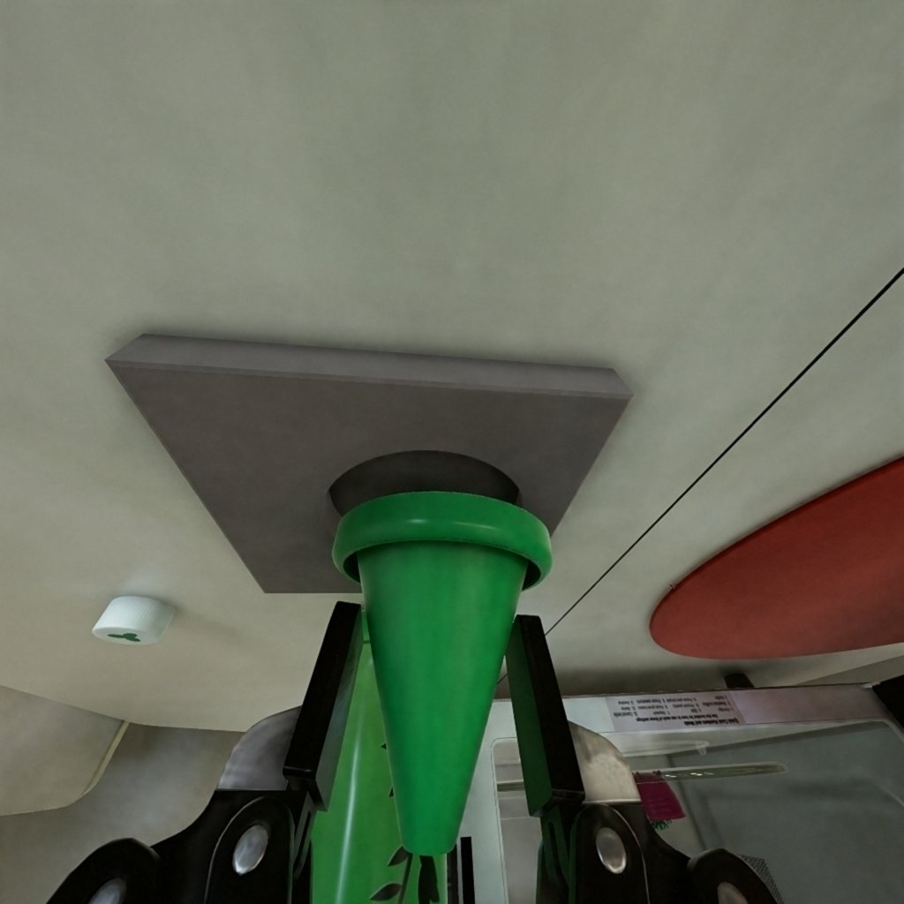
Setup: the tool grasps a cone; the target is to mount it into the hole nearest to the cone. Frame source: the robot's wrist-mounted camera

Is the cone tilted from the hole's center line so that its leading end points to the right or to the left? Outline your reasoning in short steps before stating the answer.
Leading end at [443, 541]
50 mm back along its center line: [433, 734]
If it were straight, that would be at [449, 734]
The difference has a component of 15.6 px to the left
At about 4.16 px/mm, that's 15.6 / 4.16 = 3.8 mm
Its rear end leans asin(3.8 / 50) = 4° that way, so its leading end points to the right
=> Right
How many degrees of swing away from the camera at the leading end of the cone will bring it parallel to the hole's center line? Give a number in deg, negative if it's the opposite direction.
10
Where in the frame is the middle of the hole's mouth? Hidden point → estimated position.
[425, 521]
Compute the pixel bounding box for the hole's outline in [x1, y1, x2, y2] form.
[322, 450, 524, 568]
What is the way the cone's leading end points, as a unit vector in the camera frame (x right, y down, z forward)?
[0.03, -0.80, 0.60]
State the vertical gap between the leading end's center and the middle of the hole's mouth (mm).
8.2 mm
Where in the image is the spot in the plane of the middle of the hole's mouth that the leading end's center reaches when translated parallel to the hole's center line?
[442, 521]
